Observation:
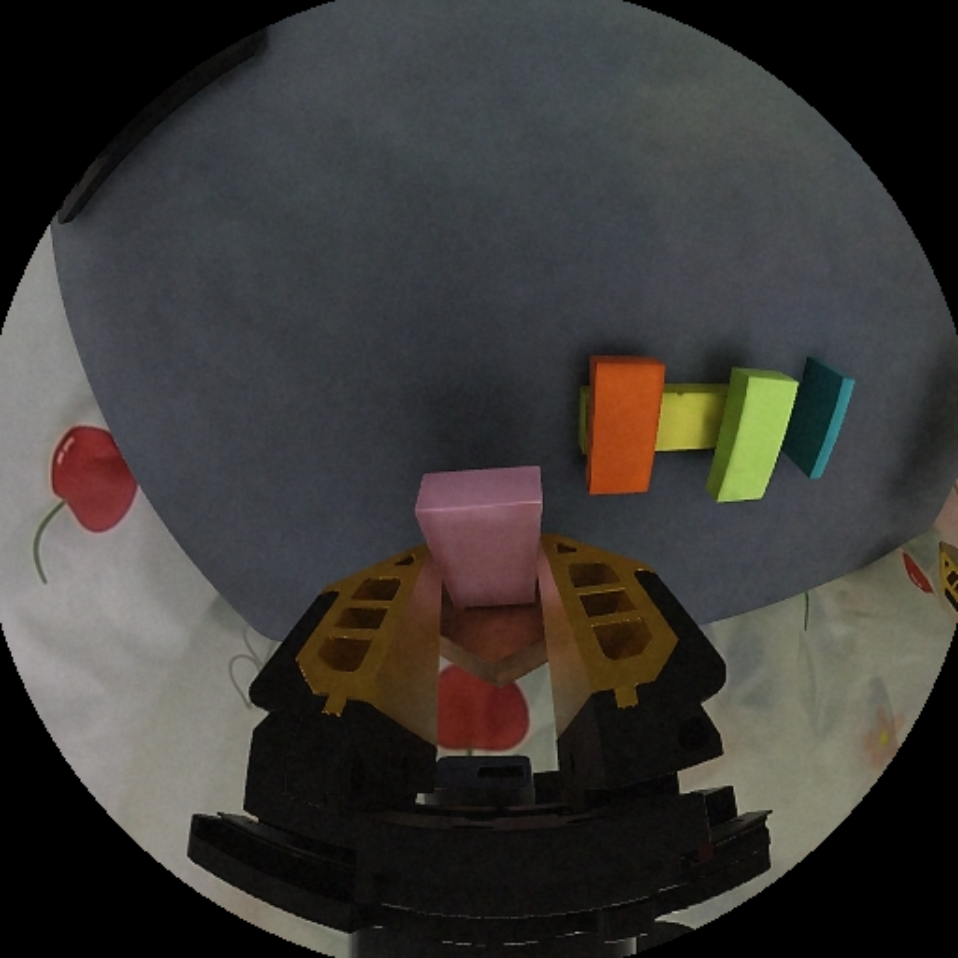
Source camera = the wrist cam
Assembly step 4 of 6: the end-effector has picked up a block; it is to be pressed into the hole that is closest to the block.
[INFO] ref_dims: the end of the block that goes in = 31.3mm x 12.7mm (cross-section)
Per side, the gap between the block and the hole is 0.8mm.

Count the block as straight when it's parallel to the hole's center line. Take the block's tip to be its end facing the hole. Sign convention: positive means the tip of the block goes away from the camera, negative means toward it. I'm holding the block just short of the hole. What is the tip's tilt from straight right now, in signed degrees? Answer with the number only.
11.0
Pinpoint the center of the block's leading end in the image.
[495, 592]
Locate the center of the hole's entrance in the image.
[496, 595]
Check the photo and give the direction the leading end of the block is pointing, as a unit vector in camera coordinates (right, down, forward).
[0.10, 0.68, 0.73]
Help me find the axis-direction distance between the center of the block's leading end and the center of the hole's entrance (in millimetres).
2 mm
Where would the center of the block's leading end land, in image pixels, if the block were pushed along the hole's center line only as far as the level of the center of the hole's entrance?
[495, 594]
